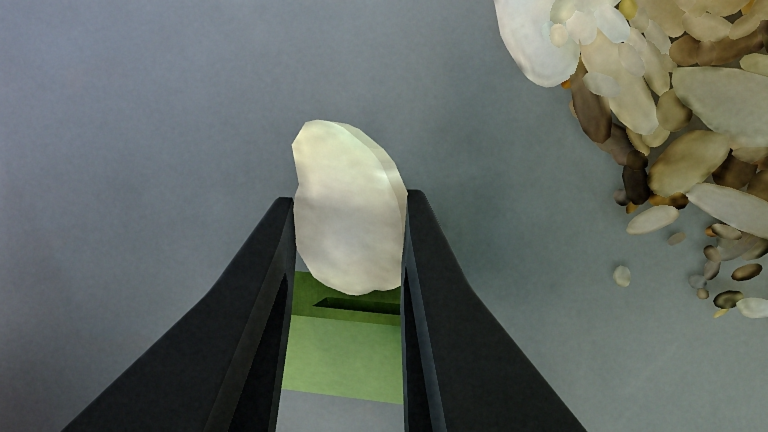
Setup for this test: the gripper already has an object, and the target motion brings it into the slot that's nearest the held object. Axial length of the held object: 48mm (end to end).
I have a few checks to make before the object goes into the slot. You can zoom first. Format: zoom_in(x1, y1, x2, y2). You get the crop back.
zoom_in(200, 50, 510, 360)
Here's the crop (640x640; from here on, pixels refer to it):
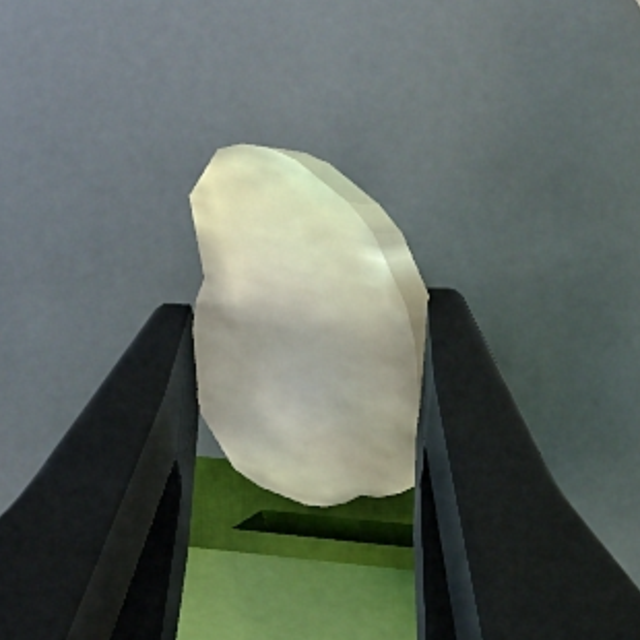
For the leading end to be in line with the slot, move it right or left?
right
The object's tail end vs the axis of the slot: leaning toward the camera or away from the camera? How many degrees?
toward, 1°
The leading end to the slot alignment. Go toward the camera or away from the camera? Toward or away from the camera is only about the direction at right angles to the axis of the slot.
toward
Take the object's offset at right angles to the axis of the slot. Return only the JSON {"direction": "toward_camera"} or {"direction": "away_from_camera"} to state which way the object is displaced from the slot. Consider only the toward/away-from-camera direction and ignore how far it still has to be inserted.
{"direction": "away_from_camera"}
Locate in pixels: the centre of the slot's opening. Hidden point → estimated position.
(350, 529)
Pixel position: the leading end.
(331, 501)
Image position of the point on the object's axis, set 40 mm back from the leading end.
(287, 217)
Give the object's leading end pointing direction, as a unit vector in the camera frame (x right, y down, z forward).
[0.07, 0.72, 0.69]
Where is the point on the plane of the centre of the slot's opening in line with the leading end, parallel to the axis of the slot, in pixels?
(333, 511)
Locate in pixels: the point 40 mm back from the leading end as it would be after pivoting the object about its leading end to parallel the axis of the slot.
(285, 212)
